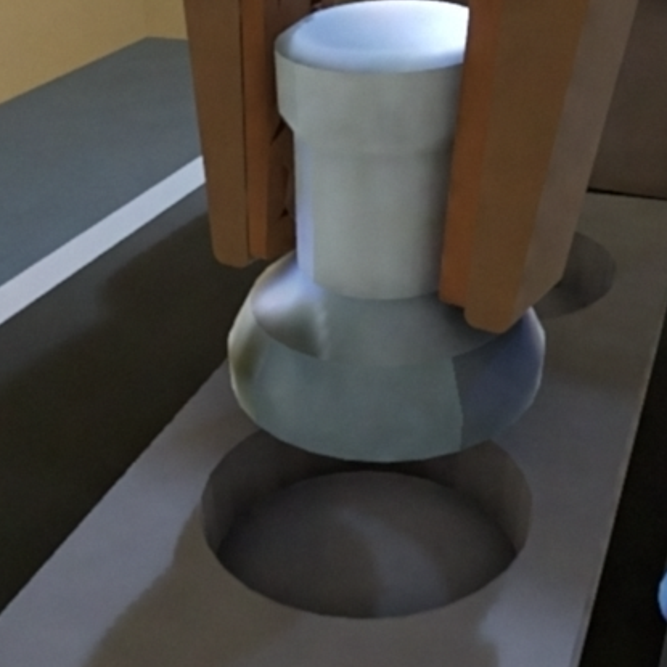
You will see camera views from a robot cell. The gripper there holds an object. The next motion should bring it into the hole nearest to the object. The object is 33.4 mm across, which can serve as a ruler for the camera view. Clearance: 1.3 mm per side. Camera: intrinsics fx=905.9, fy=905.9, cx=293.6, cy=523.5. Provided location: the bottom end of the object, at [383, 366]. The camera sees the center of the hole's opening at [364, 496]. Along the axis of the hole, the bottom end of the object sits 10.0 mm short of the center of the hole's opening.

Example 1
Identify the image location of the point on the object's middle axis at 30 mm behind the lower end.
[386, 75]
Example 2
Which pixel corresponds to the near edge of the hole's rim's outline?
[362, 619]
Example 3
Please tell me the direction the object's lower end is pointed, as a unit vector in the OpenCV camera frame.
[0.06, 0.73, 0.68]
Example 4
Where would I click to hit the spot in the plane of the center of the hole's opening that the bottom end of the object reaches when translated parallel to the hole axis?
[382, 439]
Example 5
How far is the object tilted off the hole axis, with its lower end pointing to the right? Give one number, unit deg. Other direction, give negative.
0
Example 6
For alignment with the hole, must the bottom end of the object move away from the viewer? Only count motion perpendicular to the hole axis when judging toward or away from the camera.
no
